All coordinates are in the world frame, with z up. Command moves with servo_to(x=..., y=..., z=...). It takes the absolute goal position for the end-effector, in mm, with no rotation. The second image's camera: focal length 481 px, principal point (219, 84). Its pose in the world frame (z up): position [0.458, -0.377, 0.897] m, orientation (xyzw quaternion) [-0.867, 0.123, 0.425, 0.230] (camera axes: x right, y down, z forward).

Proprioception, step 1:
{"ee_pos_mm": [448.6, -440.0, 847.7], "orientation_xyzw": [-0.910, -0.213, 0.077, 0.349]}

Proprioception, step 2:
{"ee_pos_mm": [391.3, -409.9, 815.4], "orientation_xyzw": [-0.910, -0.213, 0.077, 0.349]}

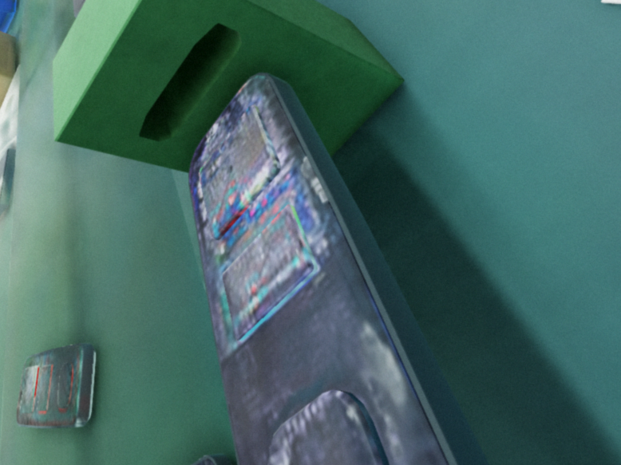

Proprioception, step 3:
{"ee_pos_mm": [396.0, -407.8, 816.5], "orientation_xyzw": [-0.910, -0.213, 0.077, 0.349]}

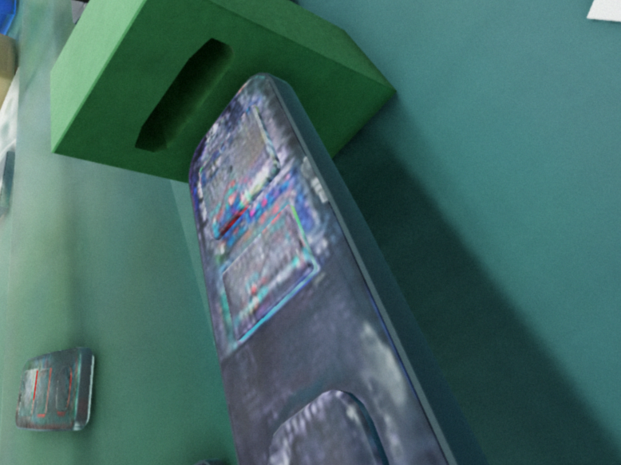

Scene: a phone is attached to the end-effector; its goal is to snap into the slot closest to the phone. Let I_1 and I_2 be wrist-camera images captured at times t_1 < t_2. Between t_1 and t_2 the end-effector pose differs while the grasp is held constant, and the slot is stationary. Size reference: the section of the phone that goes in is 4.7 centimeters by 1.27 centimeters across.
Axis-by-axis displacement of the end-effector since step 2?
[4.7, 2.1, 1.1]
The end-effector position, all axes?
[396.0, -407.8, 816.5]
